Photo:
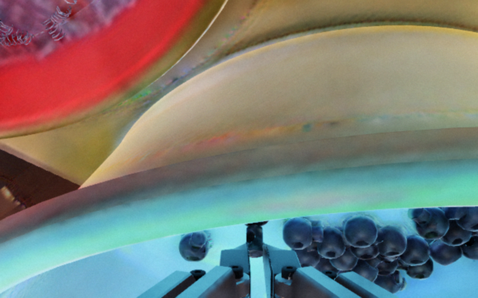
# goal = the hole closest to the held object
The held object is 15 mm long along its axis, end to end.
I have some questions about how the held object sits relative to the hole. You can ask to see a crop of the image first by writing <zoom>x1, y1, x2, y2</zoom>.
<zoom>190, 190, 290, 290</zoom>
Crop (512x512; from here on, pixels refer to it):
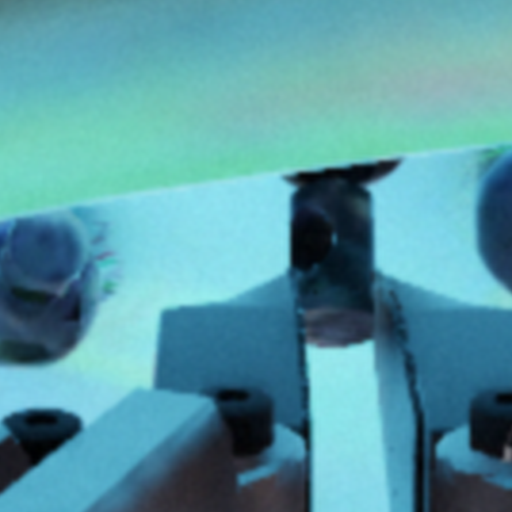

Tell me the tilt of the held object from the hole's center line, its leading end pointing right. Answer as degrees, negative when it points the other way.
0

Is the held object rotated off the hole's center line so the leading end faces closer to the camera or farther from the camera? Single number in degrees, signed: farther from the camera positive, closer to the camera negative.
0

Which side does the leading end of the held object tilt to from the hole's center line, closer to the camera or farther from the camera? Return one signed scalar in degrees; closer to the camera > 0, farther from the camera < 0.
0

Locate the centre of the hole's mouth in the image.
(333, 165)

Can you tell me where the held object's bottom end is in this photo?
(330, 180)

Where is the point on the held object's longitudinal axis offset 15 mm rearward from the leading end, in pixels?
(333, 324)

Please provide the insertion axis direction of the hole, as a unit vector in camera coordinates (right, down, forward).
[0.01, -0.80, 0.60]

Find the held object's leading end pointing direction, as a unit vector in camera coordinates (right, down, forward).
[0.00, -0.80, 0.59]

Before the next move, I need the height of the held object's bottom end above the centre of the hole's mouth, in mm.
2 mm

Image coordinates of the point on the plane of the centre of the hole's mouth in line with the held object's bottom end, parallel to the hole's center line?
(330, 165)

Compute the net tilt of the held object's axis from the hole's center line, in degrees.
1°

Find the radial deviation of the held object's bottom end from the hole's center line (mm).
0 mm
